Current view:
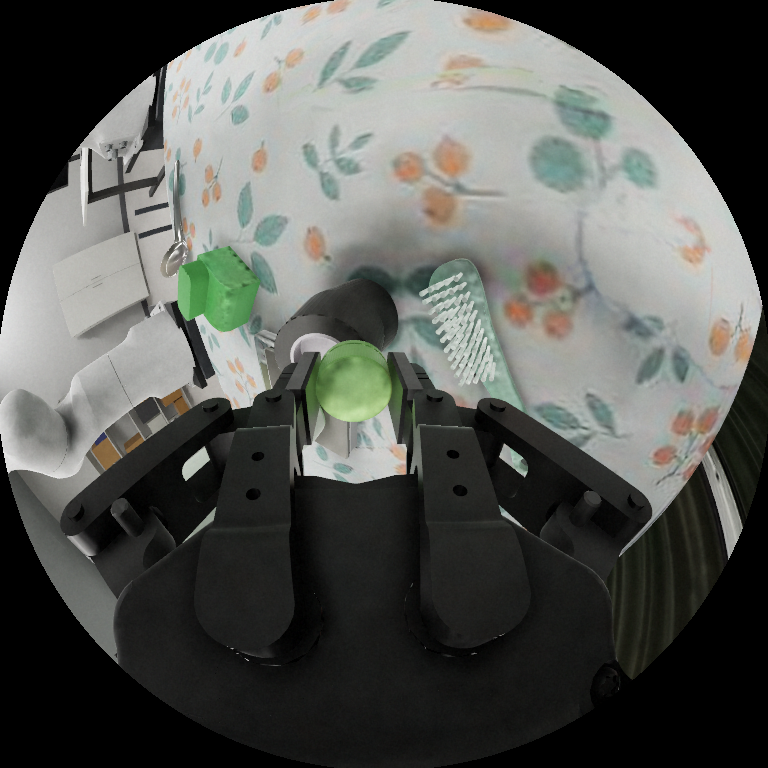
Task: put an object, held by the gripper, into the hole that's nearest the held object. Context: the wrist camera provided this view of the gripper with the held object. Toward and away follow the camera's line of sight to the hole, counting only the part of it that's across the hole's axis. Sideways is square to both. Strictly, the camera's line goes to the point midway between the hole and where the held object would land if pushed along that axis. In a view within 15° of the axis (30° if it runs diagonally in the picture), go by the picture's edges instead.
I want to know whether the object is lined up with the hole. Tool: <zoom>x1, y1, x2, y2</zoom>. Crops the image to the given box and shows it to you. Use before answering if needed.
<zoom>240, 260, 470, 490</zoom>
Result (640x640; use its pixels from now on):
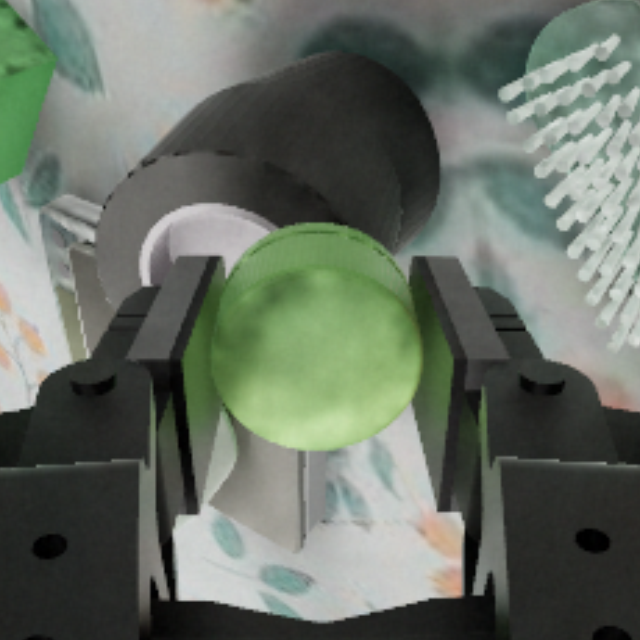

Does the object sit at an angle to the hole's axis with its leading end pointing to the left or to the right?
left

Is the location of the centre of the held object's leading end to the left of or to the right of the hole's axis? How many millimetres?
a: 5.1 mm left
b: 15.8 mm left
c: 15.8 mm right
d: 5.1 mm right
c

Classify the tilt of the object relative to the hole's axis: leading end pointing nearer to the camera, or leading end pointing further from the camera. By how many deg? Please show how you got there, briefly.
Leading end at (316, 313)
10 mm back along its center line: (316, 343)
If it were straight, that would be at (300, 354)
The difference has a component of 14.0 px nearer to the camera
At about 5.05 px/mm, that's 14.0 / 5.05 = 2.8 mm
Its back end leans asin(2.8 / 10) = 16° that way, so its leading end points further from the camera
Answer: further, 16°

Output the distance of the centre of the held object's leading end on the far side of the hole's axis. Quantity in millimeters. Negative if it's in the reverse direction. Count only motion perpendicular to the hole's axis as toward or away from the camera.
-18.6

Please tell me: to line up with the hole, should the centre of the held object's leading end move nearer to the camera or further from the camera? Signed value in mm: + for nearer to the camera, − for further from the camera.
-18.6
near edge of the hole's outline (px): (254, 223)
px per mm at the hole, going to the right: 5.2
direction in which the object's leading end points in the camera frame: [-0.11, -0.48, 0.87]
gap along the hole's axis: 17.6 mm
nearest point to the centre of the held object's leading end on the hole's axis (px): (194, 346)
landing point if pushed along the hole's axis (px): (339, 253)
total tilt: 18°
